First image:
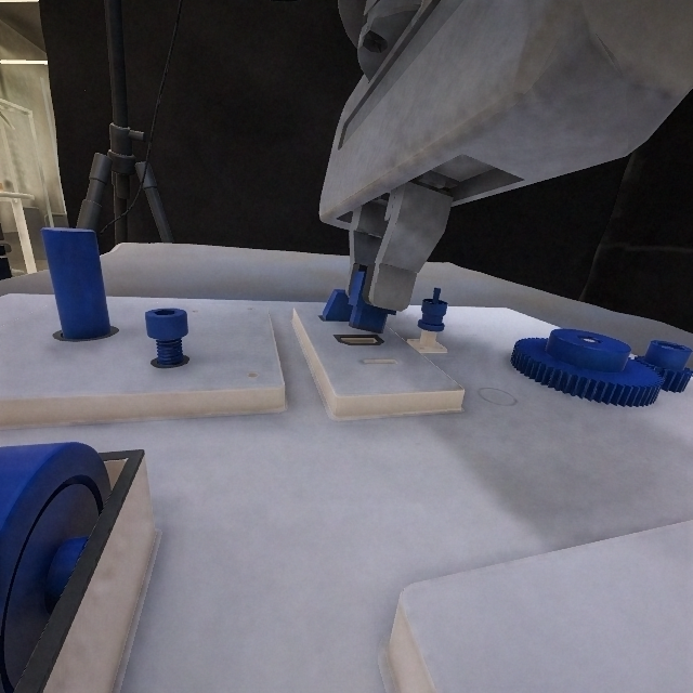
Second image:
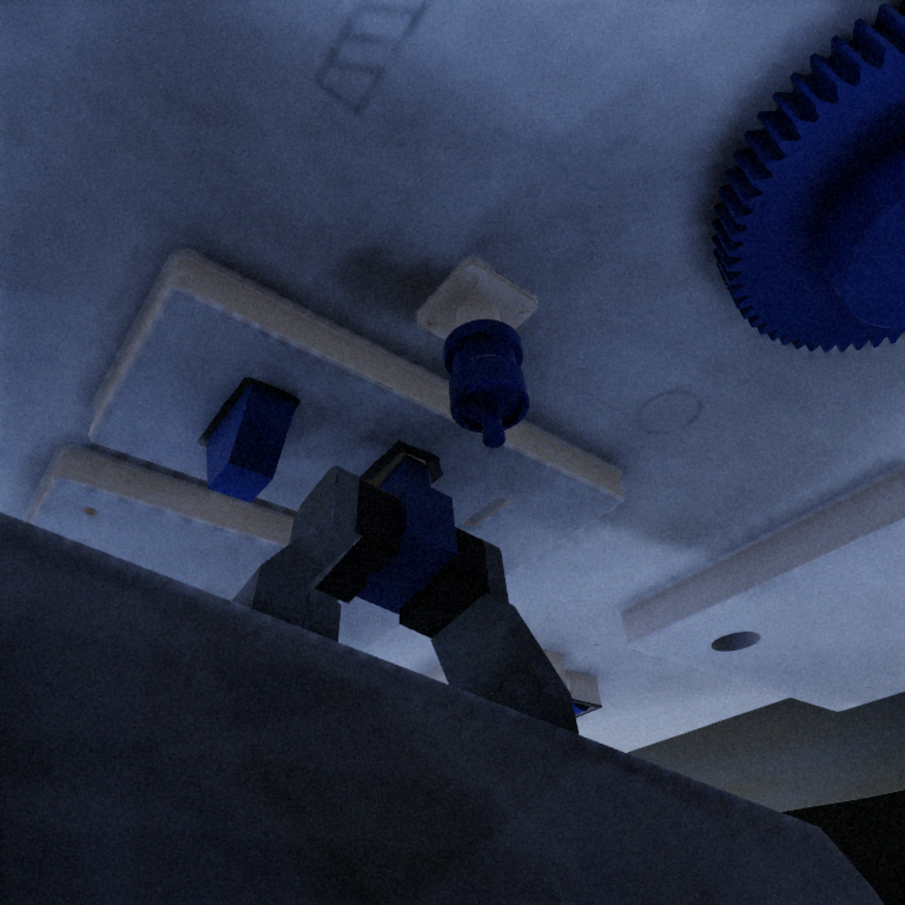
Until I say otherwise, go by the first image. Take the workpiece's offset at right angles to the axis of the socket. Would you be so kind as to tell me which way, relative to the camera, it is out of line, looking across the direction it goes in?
Away from the camera

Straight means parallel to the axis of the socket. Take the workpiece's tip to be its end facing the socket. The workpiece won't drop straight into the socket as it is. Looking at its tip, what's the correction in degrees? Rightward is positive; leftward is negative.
+7°

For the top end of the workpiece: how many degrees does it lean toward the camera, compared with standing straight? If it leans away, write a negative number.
-11°

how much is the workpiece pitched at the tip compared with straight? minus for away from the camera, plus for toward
+11°

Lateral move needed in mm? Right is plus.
-2 mm

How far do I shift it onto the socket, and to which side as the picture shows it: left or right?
2 mm to the left
